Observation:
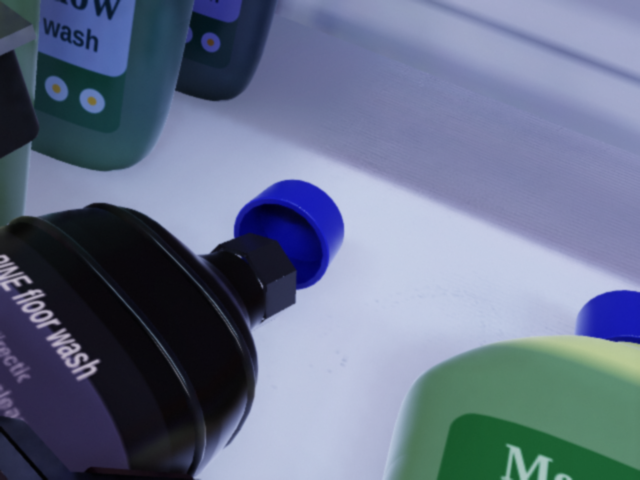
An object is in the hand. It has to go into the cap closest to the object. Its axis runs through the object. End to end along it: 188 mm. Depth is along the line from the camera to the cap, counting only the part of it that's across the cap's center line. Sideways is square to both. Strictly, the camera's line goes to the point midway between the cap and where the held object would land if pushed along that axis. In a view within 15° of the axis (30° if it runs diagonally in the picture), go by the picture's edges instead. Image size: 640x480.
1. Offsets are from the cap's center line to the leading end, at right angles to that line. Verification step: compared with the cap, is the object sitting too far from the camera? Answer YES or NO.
YES

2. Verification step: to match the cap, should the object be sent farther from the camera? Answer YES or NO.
NO

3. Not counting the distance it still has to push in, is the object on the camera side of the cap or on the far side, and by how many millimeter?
On the far side, 5.3 mm.

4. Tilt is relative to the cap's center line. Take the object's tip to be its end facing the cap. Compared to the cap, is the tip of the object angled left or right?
Right.
